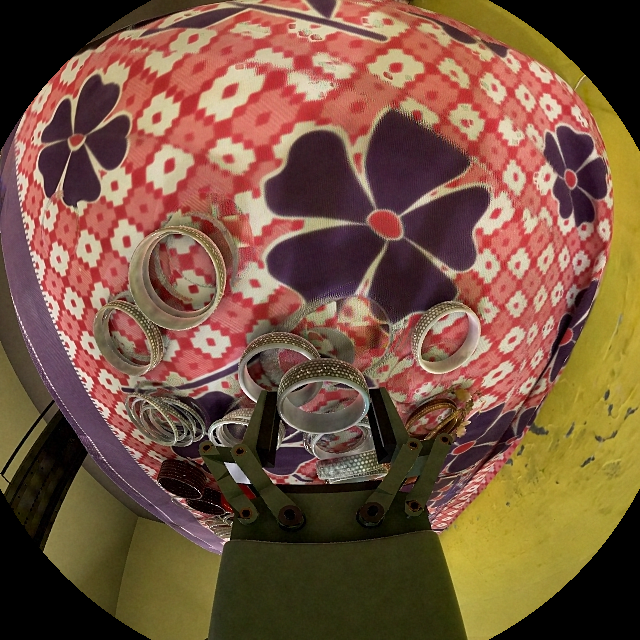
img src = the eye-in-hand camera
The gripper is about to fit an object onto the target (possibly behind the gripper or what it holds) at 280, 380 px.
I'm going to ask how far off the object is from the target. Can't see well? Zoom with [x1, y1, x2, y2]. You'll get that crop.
[190, 250, 430, 490]
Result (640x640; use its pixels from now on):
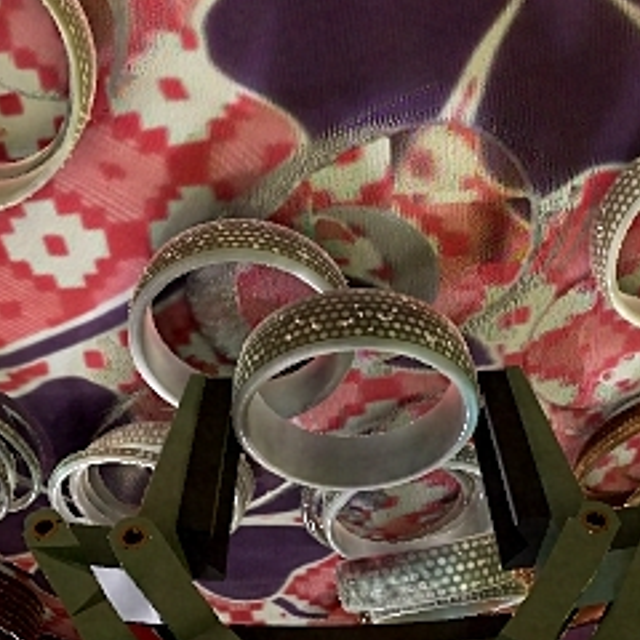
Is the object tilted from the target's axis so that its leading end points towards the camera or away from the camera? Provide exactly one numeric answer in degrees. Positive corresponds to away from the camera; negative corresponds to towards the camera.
-6
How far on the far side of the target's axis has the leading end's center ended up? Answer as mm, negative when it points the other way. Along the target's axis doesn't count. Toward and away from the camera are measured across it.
6
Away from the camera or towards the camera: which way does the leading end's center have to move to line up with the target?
Towards
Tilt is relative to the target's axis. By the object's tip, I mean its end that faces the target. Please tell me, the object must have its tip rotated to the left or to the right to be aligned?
To the left.
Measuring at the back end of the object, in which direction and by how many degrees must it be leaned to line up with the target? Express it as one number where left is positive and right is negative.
-3°
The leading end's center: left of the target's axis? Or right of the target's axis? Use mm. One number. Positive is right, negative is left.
31
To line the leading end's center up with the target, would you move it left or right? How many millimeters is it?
Left, 31 mm
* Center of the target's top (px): (240, 348)
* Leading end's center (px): (353, 373)
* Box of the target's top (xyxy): [127, 250, 354, 426]
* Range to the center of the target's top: 18.7 cm
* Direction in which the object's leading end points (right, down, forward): [-0.02, -0.52, 0.85]
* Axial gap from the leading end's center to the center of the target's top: 6 mm
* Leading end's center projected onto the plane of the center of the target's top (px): (352, 360)
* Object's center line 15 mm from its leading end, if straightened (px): (359, 411)
